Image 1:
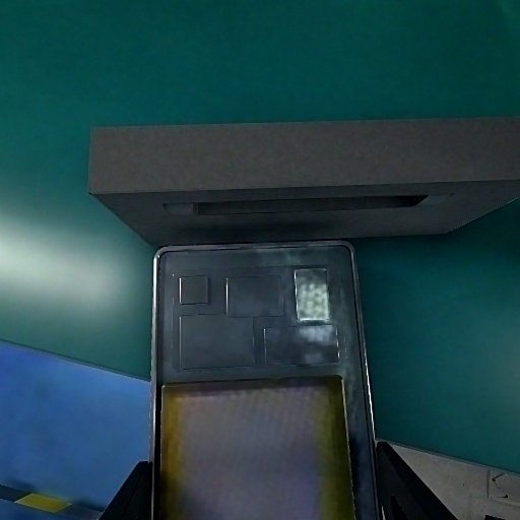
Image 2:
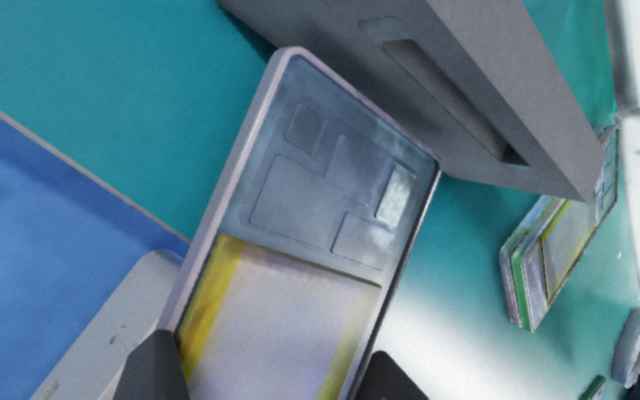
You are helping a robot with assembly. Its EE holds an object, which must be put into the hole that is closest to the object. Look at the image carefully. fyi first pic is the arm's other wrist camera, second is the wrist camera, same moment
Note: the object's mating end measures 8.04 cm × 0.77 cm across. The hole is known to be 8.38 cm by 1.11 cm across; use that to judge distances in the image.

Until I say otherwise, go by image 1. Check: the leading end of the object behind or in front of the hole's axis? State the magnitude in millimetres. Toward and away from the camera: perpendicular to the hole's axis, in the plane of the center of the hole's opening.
17.1 mm behind

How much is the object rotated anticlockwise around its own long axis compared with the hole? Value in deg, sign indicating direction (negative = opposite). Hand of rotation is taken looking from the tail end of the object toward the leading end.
1

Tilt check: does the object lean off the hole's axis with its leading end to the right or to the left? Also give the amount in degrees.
1 deg right

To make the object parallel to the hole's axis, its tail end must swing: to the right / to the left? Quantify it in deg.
1 deg right

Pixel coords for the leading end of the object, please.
(255, 244)

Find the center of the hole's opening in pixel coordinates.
(308, 205)

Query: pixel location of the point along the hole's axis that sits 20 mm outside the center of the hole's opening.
(313, 259)

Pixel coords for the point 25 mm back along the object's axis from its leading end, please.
(257, 306)

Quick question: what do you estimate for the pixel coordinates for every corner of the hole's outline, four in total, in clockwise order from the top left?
(188, 203), (429, 195), (414, 206), (193, 214)

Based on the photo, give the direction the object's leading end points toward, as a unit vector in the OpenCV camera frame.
[-0.04, -0.98, 0.21]

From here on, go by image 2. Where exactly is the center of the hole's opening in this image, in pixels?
(468, 115)

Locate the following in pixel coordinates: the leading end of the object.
(377, 111)

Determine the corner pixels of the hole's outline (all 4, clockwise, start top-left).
(377, 42), (412, 38), (530, 166), (501, 162)

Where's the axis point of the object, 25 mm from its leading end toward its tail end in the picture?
(348, 183)

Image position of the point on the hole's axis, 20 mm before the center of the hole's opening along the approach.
(445, 174)

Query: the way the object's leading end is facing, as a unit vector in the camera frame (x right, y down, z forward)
[0.38, -0.92, 0.07]

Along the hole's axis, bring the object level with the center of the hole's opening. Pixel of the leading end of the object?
(387, 85)

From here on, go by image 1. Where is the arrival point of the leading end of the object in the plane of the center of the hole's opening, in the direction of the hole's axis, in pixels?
(254, 223)
